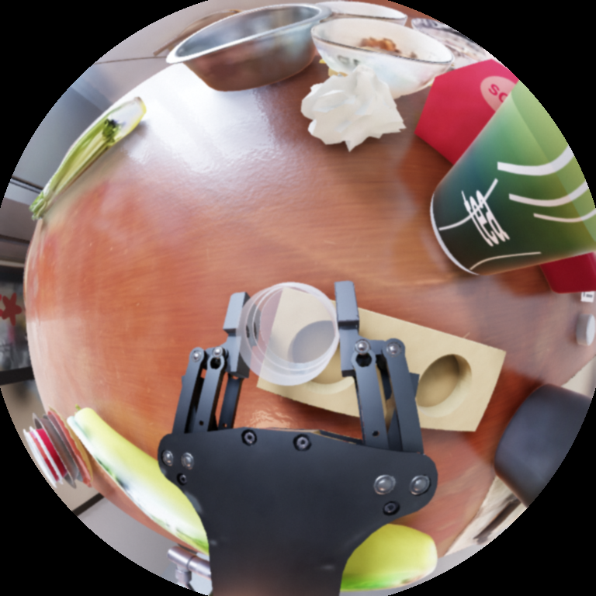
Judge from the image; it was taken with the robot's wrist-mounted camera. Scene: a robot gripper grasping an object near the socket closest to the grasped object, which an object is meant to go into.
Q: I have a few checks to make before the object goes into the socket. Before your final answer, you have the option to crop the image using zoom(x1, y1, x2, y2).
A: zoom(200, 220, 450, 470)
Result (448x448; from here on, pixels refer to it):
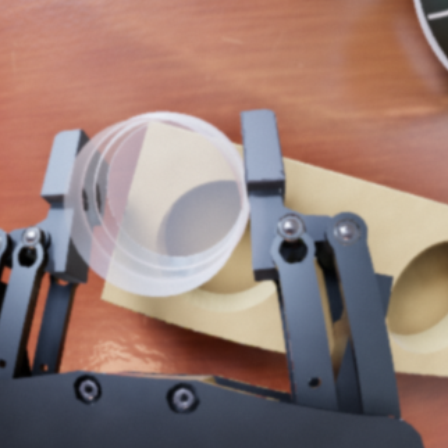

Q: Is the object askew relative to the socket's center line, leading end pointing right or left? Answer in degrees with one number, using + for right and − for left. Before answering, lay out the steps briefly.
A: Leading end at (173, 190)
20 mm back along its center line: (153, 206)
If it were straight, that would be at (158, 199)
The difference has a component of 5.5 px left
At about 5.12 px/mm, that's 5.5 / 5.12 = 1.1 mm
Its rear end leans asin(1.1 / 20) = 3° that way, so its leading end points right
=> 3

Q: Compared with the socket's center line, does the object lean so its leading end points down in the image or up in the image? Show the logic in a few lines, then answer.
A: Leading end at (173, 190)
20 mm back along its center line: (153, 206)
If it were straight, that would be at (158, 199)
The difference has a component of 6.9 px down in the image
At about 5.13 px/mm, that's 6.9 / 5.13 = 1.3 mm
Its rear end leans asin(1.3 / 20) = 4° that way, so its leading end points up in the image
=> up

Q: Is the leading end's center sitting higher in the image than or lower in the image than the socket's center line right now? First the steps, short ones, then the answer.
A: Leading end at (173, 190), socket at (224, 248)
Gap along the axis ≈ 11.0 mm
Pushed straight in, it lands at (179, 186)
Its miss has a component of 62.3 px up in the image
Scale that way ≈ 3.61 px/mm
Offset = 62.3 / 3.61 = 17.3 mm
=> higher

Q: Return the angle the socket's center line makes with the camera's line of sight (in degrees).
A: 14°

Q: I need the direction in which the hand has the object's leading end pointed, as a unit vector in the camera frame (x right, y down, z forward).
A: [0.19, -0.03, 0.98]

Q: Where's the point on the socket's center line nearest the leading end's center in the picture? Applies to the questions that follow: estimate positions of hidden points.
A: (224, 259)
